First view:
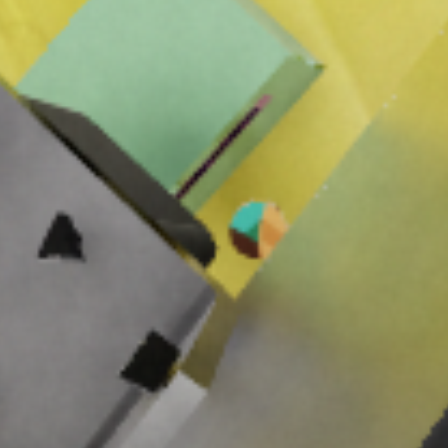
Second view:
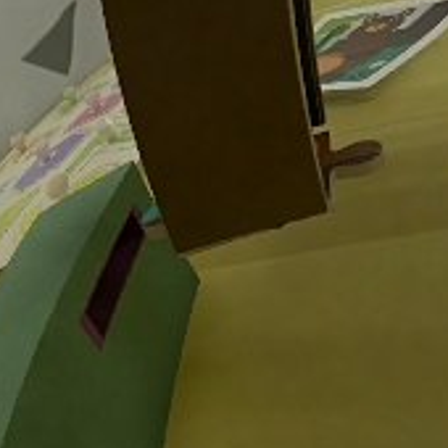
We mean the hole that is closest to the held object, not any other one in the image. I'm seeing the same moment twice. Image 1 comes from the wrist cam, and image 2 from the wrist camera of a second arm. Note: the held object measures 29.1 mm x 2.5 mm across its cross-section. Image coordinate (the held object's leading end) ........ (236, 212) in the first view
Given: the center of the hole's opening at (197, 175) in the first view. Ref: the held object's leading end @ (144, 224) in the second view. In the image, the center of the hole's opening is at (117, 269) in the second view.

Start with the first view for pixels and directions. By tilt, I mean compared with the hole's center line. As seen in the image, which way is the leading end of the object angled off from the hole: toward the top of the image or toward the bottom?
bottom
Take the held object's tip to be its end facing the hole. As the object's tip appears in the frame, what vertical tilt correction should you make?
Tip tilted up
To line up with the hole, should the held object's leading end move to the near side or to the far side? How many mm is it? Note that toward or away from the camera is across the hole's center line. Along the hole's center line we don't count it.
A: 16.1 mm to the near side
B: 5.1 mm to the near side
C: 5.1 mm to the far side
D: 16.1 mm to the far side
C
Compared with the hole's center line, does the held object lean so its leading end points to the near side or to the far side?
Near side
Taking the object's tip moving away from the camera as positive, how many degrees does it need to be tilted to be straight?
7°
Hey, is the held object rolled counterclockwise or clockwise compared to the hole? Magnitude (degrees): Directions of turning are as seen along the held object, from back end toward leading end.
0°
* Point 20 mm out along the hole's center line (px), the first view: (277, 254)
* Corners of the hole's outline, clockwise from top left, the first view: (253, 107), (261, 108), (145, 239), (133, 242)
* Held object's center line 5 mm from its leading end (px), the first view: (259, 230)
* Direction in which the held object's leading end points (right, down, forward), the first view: [-0.80, -0.60, 0.00]
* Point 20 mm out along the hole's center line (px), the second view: (193, 231)
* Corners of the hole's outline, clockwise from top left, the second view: (131, 211), (145, 234), (103, 338), (84, 313)
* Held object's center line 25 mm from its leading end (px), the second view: (259, 187)
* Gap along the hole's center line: 10.4 mm
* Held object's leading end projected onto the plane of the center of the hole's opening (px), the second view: (106, 244)
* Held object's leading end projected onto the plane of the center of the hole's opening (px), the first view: (193, 171)
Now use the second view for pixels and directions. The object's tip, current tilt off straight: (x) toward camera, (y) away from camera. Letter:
x
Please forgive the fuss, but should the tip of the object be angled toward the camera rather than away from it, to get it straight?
No
